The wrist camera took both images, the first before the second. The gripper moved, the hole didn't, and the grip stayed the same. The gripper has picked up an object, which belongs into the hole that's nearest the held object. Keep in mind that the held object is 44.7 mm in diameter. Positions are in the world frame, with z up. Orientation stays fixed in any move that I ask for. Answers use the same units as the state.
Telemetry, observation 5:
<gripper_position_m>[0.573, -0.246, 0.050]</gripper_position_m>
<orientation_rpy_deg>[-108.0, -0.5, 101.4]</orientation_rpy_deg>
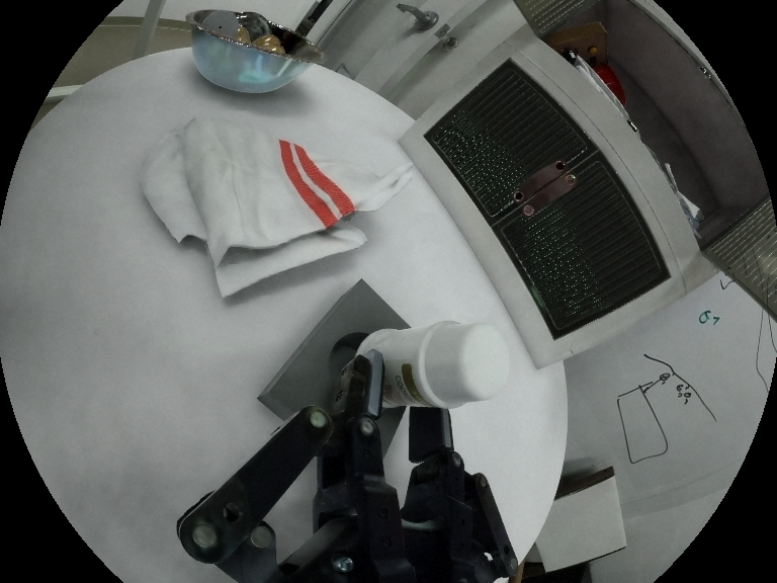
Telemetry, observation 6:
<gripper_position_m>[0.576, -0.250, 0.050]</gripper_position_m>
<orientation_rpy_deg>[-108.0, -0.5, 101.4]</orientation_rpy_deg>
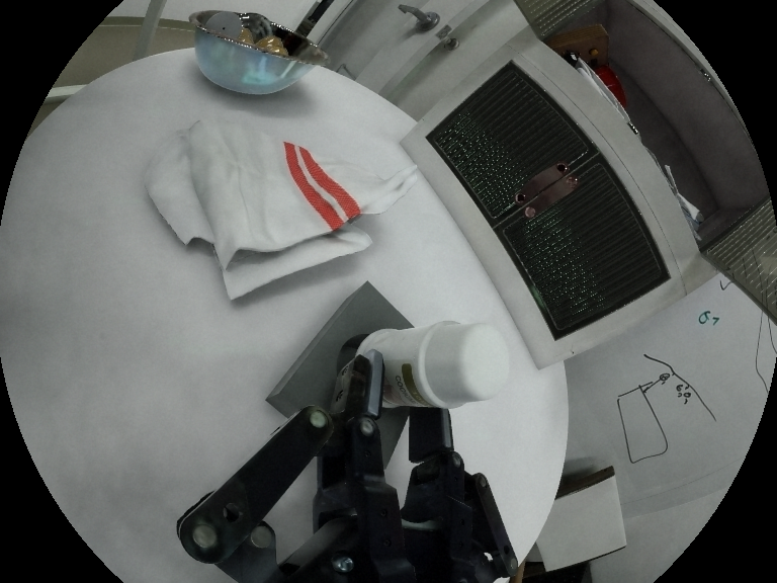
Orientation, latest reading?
[-108.0, -0.5, 101.4]

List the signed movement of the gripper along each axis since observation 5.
[0.003, -0.004, 0.000]
